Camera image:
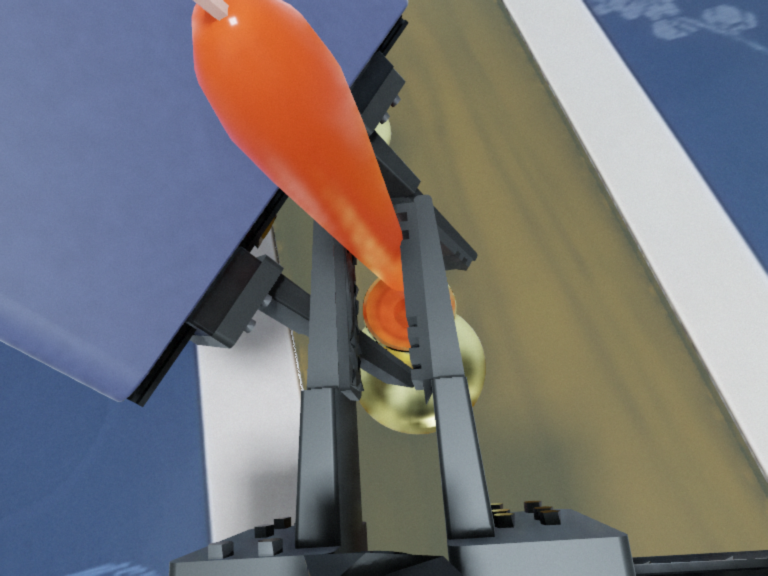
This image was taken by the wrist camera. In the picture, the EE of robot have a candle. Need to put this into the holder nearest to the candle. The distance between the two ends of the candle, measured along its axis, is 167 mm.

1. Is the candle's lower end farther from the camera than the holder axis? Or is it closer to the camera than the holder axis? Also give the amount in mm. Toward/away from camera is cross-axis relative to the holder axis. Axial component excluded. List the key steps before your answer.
Leading end at [400, 275], holder at [408, 306]
Gap along the axis ≈ 4.5 mm
Pushed straight in, it lands at [400, 281]
Its miss has a component of 26.3 px farther from the camera
Scale that way ≈ 2.38 px/mm
Offset = 26.3 / 2.38 = 11.1 mm
Answer: 11.1 mm farther
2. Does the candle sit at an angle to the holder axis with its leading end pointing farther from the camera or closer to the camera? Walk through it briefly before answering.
If it were straight, the candle would be seen about 28° from end-on
It's seen about 6° from end-on
Its tail end leans 28 - 6 = 22° closer to the camera, so its leading end points farther from the camera
Answer: farther
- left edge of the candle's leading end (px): [384, 278]
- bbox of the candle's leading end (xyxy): [384, 260, 415, 291]
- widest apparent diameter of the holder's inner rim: 83 px
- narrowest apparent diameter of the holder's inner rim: 75 px
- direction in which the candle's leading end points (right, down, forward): [0.09, 0.06, 0.99]
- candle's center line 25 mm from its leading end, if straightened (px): [394, 240]
